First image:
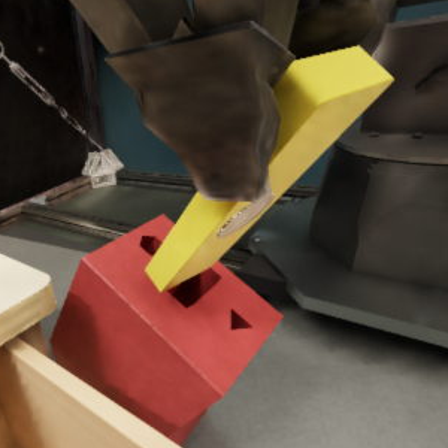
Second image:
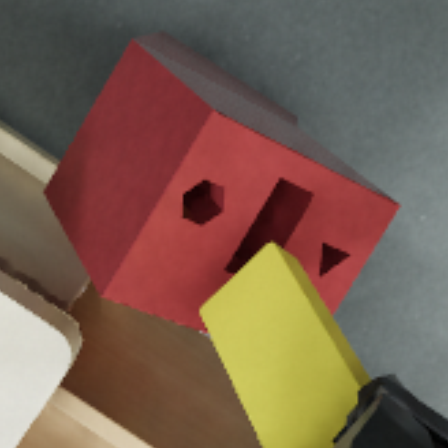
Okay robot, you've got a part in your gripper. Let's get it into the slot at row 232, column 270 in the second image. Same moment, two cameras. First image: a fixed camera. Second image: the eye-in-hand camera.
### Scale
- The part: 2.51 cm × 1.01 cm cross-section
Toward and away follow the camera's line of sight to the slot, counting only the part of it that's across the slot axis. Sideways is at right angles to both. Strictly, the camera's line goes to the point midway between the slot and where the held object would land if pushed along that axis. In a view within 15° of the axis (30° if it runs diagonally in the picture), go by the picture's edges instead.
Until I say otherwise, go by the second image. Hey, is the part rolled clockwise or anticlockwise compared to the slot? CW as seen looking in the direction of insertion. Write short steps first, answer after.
Across its leading end, its midline runs from (209, 315) to (283, 246)
Matched to the slot, that would run from (216, 317) to (277, 243)
So it's rolled about 10° clockwise
Final answer: clockwise
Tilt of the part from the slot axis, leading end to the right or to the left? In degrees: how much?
9° right
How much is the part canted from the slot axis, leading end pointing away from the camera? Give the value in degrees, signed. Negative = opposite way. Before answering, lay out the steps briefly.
Leading end at (246, 281)
30 mm back along its center line: (298, 376)
If it were straight, that would be at (305, 351)
The difference has a component of 16.0 px further from the camera
At about 3.32 px/mm, that's 16.0 / 3.32 = 4.8 mm
Its tail end leans asin(4.8 / 30) = 9° that way, so its leading end points nearer to the camera
Final answer: -9
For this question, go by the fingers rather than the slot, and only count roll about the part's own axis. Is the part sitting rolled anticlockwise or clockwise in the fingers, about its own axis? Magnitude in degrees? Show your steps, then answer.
Across its leading end, its midline runs from (209, 315) to (283, 246)
Square in the fingers, that would run from (216, 317) to (277, 243)
So it's rolled about 11° clockwise
Final answer: 11° clockwise
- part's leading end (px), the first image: (178, 269)
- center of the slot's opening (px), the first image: (193, 282)
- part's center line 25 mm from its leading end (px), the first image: (211, 229)
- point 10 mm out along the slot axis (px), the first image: (207, 265)
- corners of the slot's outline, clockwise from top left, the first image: (162, 286), (199, 258), (222, 278), (187, 309)
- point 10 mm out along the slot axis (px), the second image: (288, 250)
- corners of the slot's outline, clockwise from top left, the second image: (280, 177), (316, 194), (261, 284), (223, 270)
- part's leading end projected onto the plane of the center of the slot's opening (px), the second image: (231, 263)
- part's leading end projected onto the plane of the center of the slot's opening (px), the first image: (167, 284)
